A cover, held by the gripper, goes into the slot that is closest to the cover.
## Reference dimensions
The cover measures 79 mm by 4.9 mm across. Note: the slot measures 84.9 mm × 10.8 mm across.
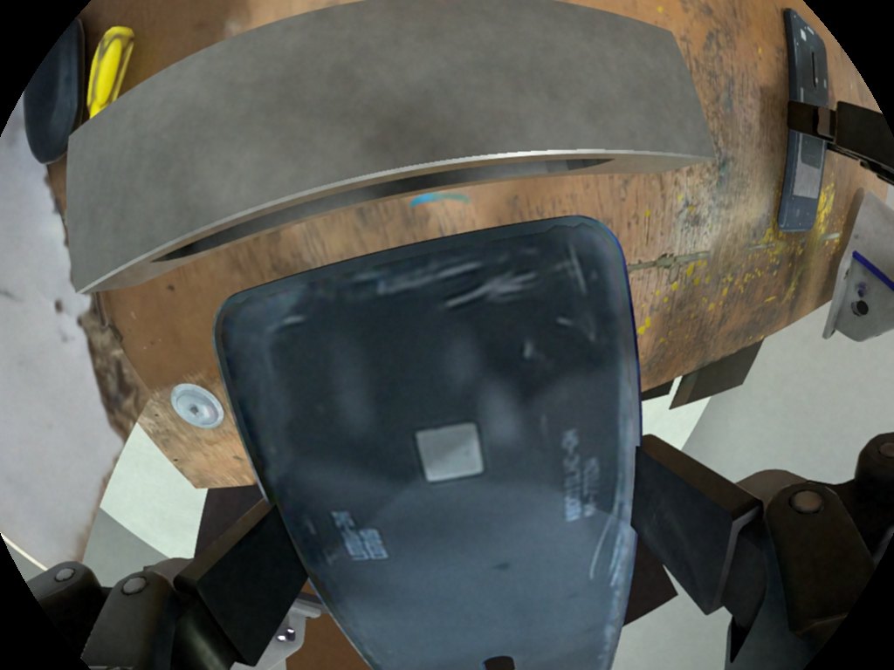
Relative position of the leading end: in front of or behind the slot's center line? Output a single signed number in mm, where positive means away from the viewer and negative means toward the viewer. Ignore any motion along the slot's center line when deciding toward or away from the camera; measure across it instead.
2.0
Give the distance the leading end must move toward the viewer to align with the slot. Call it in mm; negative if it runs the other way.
2.0
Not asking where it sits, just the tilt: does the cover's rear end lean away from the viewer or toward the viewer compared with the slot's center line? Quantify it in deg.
7° toward
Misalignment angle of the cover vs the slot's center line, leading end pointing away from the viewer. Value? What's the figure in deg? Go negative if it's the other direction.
7
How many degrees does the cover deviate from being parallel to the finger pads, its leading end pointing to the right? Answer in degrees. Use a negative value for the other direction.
-1
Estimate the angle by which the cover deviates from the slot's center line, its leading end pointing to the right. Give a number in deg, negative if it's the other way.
1
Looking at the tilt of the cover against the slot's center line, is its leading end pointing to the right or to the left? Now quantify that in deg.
1° right
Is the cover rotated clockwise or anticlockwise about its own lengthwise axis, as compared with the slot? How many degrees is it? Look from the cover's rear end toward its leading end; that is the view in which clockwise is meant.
9° anticlockwise
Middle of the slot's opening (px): x=381, y=191
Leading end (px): x=394, y=249
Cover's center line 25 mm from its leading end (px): x=425, y=392
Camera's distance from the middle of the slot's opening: 5.7 cm
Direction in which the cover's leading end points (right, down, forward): [-0.21, -0.97, -0.11]
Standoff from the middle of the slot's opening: 9.9 mm
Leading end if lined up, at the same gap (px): x=393, y=248
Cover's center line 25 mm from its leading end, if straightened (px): x=426, y=386
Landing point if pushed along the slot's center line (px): x=382, y=193
